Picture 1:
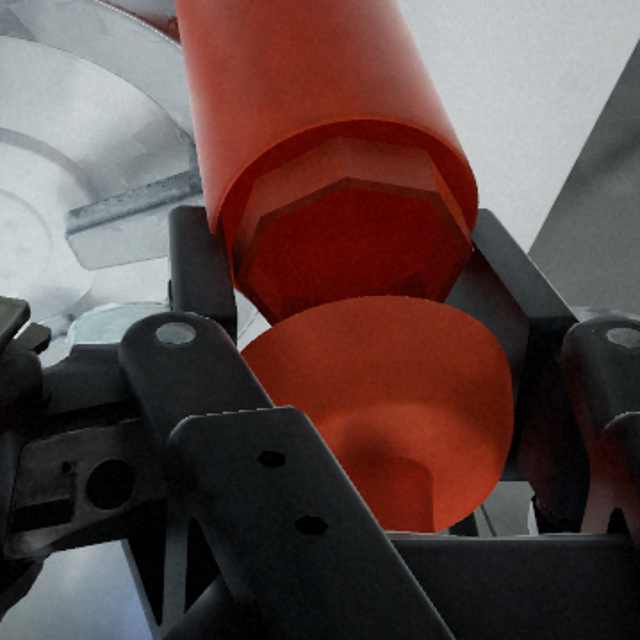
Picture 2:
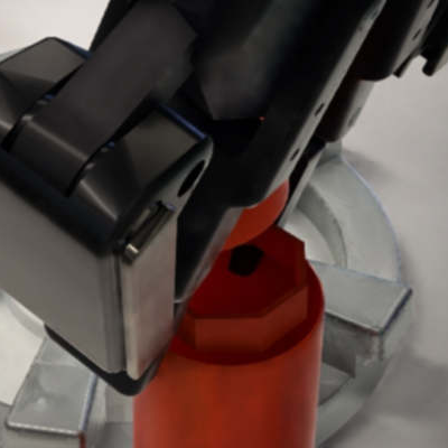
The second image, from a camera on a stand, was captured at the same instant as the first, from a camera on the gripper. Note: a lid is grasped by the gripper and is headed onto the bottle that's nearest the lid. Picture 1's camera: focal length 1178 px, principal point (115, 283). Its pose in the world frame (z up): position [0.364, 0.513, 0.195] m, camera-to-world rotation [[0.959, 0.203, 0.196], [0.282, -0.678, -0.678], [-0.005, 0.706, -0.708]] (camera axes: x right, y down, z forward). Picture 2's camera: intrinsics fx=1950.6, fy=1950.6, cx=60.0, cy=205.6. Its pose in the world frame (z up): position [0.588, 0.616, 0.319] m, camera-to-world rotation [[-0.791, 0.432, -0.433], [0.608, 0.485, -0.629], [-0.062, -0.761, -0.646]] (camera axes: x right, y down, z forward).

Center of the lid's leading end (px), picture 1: (360, 396)
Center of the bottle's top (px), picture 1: (352, 266)
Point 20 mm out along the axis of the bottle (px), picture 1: (376, 389)
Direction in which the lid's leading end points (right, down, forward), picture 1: [-0.01, -0.70, 0.71]
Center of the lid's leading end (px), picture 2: (185, 187)
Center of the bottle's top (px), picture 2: (227, 264)
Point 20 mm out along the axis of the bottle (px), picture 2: (226, 176)
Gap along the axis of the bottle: 14.1 mm
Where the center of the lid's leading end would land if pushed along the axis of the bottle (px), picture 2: (187, 248)
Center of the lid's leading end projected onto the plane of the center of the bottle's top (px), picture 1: (344, 312)
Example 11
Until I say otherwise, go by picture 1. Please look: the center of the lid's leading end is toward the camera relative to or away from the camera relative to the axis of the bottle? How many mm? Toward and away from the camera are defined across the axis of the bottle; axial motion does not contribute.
Away, 8.0 mm
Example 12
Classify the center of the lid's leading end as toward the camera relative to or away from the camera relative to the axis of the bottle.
Away
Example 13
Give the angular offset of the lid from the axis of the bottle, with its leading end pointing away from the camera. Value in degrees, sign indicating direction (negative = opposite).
+0.3
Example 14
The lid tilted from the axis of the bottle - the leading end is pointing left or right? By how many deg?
Left, 0.7 deg
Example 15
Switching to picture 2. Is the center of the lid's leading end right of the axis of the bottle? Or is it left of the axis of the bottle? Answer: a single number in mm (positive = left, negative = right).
+7.0
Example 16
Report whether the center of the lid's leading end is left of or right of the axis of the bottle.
Left
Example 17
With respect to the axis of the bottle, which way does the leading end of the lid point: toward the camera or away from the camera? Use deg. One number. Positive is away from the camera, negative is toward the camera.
+0.8
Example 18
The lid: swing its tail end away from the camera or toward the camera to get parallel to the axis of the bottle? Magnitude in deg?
Away, 0.8 deg
